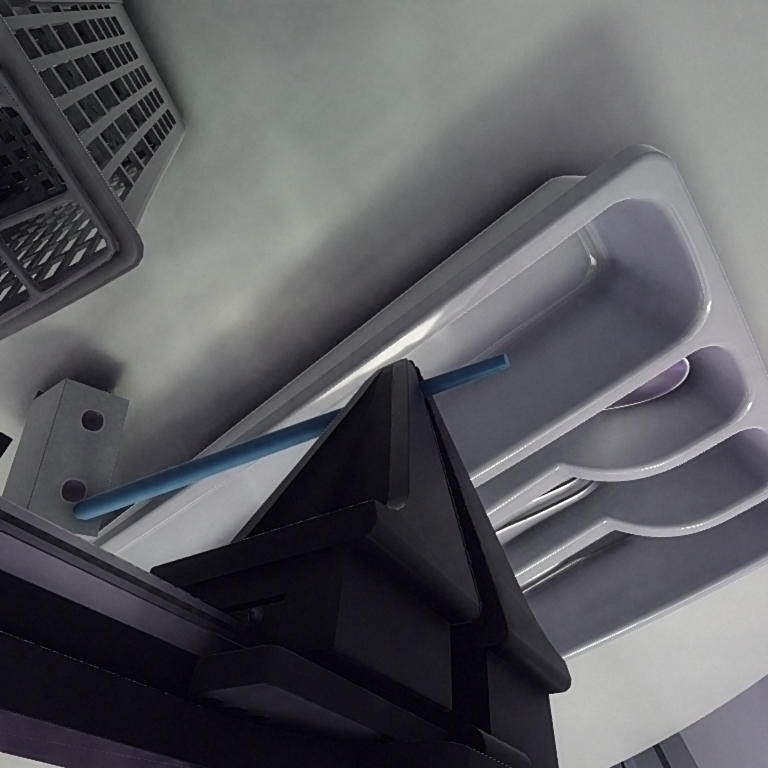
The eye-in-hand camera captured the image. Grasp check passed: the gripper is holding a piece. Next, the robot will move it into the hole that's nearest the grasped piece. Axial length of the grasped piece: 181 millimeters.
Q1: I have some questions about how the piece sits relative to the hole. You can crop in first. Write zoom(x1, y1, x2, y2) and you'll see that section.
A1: zoom(50, 470, 160, 580)
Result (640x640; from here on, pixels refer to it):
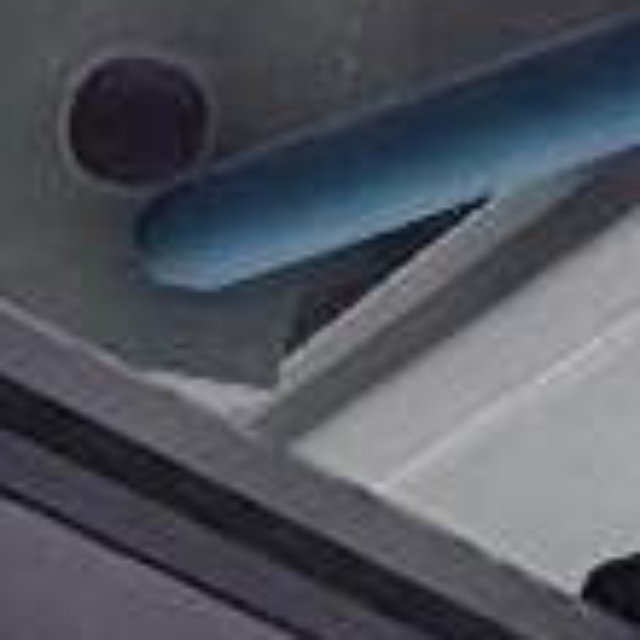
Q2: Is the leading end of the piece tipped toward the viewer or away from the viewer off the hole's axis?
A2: Toward
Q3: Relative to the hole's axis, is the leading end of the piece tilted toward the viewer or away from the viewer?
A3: Toward
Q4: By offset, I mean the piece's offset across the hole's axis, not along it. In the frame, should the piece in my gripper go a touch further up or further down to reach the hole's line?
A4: up
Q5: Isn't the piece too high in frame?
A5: No
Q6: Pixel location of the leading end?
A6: x=186, y=237
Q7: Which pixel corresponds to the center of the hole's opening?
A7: x=139, y=122
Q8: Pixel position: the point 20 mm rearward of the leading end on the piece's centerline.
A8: x=358, y=176
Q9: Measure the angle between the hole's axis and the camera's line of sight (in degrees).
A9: 24.6 degrees
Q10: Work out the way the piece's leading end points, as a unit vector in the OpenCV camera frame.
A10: [-0.82, 0.31, 0.48]
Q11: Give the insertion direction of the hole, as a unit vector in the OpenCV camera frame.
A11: [-0.77, 0.29, 0.57]
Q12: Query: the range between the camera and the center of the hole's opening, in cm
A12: 25.7 cm
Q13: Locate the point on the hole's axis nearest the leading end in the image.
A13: x=151, y=116
